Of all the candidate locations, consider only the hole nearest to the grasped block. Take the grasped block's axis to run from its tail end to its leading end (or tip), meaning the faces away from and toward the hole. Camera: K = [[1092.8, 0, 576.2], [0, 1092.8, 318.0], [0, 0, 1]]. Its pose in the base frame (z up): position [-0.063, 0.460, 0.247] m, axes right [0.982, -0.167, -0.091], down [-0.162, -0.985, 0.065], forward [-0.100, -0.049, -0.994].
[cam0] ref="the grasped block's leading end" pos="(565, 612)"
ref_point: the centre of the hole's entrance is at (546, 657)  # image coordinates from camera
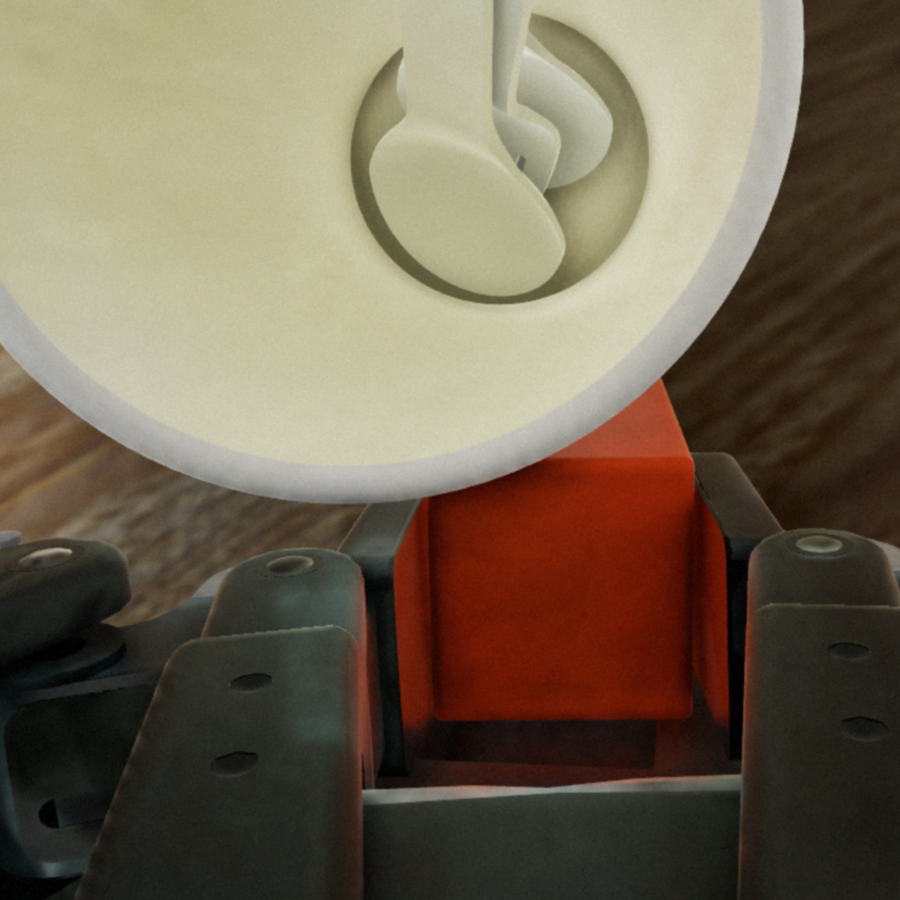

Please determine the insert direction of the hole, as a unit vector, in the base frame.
[-0.17, -0.99, 0.00]
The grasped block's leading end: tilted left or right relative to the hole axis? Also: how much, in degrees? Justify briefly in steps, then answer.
Leading end at (565, 612)
20 mm back along its center line: (563, 469)
If it were straight, that would be at (564, 466)
The difference has a component of 1.1 px left
At about 7.48 px/mm, that's 1.1 / 7.48 = 0.1 mm
Its tail end leans asin(0.1 / 20) = 0° that way
=> 0°
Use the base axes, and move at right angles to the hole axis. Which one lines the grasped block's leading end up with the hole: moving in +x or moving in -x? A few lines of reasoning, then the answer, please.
Move right ≈ -2.6 mm, along [0.98, -0.16, -0.11]
Move away from the camera ≈ -2.1 mm, along [-0.11, 0.02, -0.99]
x: -2.6 × 0.98 + -2.1 × -0.11 = -2.3 mm
=> -x
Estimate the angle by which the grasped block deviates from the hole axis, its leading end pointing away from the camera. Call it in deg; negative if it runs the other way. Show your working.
If it were straight, the grasped block would be seen about 71° from end-on
It's seen about 67° from end-on
Its tail end leans 71 - 67 = 4° toward the camera, so its leading end points away from the camera
=> 4
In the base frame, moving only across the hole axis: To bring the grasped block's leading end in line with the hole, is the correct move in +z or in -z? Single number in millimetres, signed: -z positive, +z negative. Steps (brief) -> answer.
Move right ≈ -2.6 mm, along [0.98, -0.16, -0.11]
Move away from the camera ≈ -2.1 mm, along [-0.11, 0.02, -0.99]
z: -2.6 × -0.11 + -2.1 × -0.99 = 2.4 mm
=> -2.4
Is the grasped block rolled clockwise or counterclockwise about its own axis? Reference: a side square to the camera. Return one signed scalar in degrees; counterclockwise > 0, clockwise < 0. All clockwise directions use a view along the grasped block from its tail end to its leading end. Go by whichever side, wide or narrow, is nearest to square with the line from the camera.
-1
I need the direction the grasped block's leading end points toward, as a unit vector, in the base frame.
[-0.17, -0.98, -0.08]
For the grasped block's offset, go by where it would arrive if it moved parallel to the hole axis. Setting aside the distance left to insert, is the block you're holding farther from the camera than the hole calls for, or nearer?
Farther
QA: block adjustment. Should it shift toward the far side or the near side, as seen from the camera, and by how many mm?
Near side, 2.1 mm
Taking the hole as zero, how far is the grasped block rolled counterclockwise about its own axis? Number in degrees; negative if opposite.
5
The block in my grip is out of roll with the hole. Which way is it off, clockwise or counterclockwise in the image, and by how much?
Counterclockwise, by 5°.
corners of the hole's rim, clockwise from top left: (476, 585), (662, 590), (654, 769), (373, 757)
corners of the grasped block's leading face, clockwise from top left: (479, 538), (654, 537), (693, 722), (432, 724)
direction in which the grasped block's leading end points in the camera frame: [0.01, 0.99, 0.15]
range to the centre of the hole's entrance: 15.3 cm
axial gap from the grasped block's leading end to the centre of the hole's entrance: 5.4 mm
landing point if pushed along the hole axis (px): (565, 651)
